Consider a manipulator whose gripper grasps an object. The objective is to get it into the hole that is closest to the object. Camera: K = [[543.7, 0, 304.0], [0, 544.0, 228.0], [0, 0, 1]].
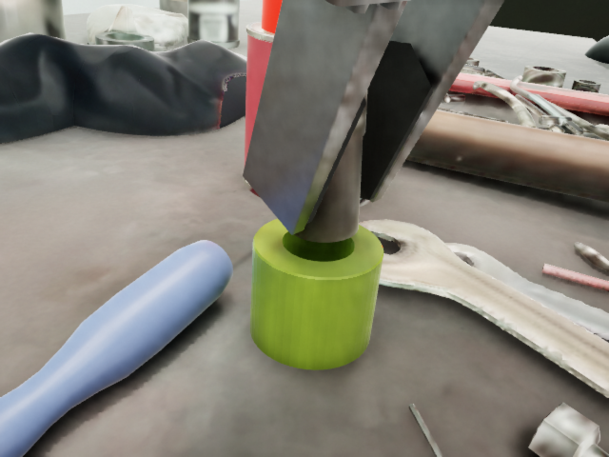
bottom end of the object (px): [323, 226]
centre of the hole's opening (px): [318, 242]
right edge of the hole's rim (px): [355, 246]
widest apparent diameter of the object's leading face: 69 px
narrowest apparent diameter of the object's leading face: 30 px
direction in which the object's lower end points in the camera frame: [0.00, 0.90, 0.44]
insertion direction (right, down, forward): [-0.07, 0.88, 0.46]
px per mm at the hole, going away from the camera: 1.6
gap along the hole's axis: 3.9 mm
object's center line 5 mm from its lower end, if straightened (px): [325, 211]
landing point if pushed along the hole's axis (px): [322, 238]
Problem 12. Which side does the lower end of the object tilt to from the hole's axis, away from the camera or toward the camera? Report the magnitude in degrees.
toward, 1°
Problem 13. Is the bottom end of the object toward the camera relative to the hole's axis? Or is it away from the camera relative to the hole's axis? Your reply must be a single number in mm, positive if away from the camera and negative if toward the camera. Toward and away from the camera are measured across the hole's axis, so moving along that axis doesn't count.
+3.0
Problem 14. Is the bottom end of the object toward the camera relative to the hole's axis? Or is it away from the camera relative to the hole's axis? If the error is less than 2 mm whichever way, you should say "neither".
away
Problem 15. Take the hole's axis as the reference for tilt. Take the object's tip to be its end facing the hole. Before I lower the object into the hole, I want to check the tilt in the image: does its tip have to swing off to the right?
No
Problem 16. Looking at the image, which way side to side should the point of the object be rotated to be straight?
Left
